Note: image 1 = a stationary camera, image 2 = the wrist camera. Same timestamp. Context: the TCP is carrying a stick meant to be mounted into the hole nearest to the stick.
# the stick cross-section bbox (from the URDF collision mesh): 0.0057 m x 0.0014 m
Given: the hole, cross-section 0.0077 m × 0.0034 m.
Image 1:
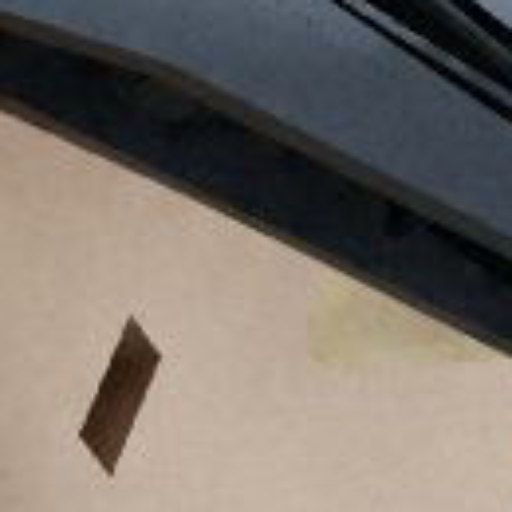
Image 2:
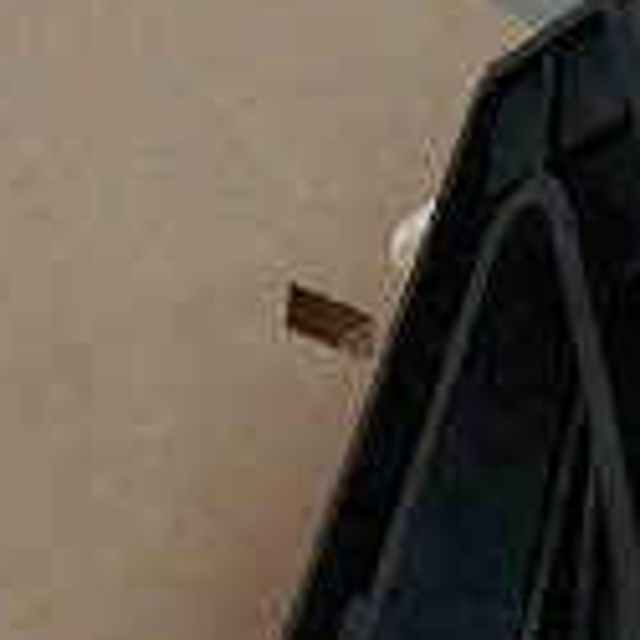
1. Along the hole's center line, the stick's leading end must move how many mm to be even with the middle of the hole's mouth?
11.1 mm

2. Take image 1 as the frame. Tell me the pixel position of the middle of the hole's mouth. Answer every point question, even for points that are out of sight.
(120, 395)

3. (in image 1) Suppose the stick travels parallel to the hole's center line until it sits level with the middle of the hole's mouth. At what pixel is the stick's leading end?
(119, 334)

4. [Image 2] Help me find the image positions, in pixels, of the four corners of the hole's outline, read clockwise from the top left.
(288, 280), (375, 316), (374, 363), (286, 328)

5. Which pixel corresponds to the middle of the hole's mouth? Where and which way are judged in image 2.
(331, 322)

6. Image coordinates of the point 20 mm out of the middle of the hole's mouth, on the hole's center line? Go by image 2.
(532, 195)

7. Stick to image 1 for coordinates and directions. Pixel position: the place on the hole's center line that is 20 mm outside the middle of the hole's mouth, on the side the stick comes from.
(474, 380)

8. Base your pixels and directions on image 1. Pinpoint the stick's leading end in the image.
(311, 324)

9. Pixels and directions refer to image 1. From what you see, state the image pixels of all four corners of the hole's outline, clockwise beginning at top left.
(130, 313), (161, 357), (110, 478), (78, 434)

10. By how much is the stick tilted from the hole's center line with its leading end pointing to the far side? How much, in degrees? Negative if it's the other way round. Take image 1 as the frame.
-3.6

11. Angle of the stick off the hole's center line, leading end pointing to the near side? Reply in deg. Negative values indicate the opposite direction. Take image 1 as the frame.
3.6

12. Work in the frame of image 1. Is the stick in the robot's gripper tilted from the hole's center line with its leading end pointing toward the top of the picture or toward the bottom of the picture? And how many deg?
3.1 deg down

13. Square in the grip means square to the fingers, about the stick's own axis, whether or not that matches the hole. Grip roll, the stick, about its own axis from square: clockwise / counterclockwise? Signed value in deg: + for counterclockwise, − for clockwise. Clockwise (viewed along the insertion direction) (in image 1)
-0.8

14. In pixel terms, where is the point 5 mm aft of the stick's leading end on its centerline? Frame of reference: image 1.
(404, 314)

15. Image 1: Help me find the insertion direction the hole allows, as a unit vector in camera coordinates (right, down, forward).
[-0.89, 0.00, 0.46]

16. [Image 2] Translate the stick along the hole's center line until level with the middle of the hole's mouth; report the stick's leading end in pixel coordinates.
(303, 337)

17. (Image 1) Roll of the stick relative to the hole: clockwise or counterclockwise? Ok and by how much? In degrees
0.5 deg counterclockwise

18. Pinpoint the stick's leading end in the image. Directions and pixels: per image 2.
(411, 269)
